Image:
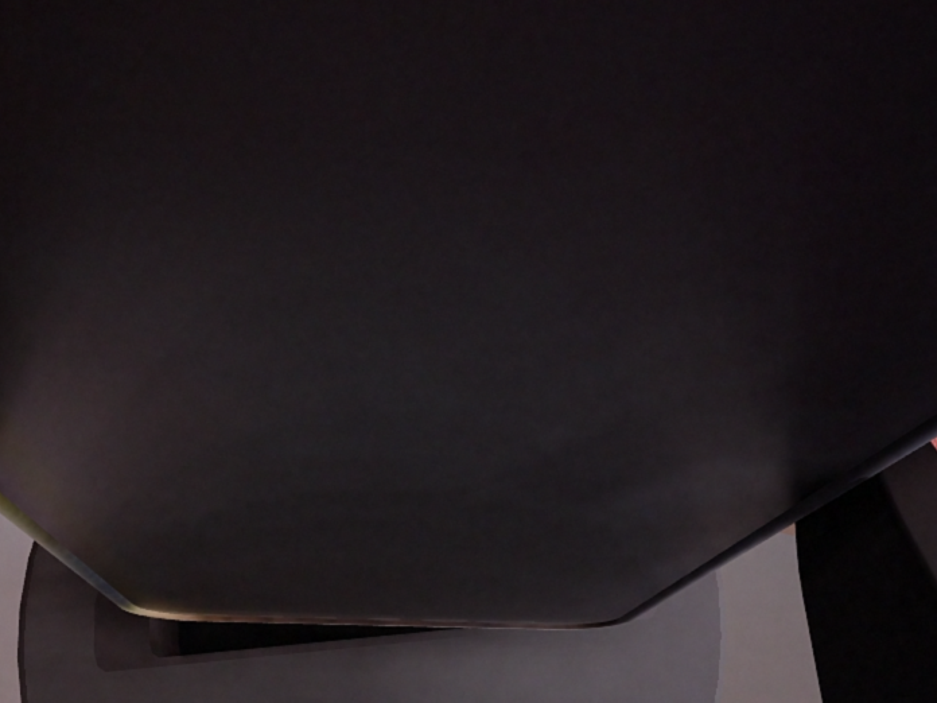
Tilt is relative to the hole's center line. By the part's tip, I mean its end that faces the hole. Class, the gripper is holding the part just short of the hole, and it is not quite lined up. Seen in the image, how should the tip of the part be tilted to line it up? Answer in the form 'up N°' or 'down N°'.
up 6°
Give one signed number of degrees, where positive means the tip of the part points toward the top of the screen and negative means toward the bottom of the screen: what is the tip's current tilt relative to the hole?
-6
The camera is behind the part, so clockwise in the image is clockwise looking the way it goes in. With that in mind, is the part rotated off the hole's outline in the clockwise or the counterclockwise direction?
It's rotated off in the clockwise direction.
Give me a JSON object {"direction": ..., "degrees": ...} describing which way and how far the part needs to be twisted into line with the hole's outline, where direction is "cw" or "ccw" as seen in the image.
{"direction": "ccw", "degrees": 7}
